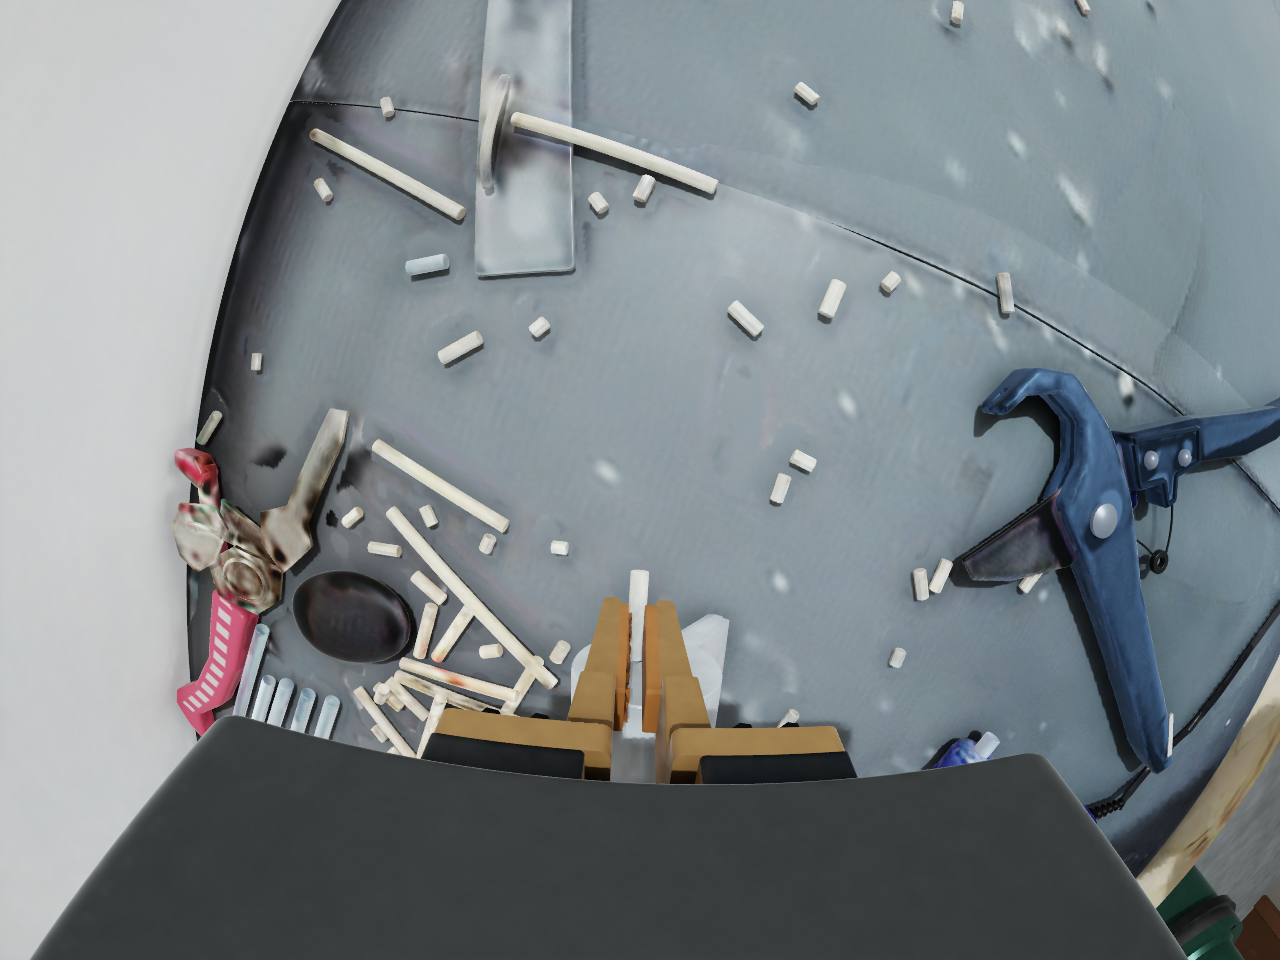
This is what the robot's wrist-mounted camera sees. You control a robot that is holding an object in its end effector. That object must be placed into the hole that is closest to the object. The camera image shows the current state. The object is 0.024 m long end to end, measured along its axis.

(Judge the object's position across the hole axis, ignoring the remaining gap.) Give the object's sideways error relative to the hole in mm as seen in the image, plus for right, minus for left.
-3 mm
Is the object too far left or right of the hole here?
left
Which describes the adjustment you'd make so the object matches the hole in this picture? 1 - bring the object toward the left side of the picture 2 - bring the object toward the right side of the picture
2
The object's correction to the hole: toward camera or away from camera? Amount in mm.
Toward camera, 2 mm.
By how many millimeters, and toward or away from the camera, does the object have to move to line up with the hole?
2 mm toward the camera.
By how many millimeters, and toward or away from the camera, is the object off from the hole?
2 mm away from the camera.
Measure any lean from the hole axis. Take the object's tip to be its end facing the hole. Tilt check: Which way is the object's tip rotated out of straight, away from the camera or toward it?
The tip is rotated 11° toward the camera.
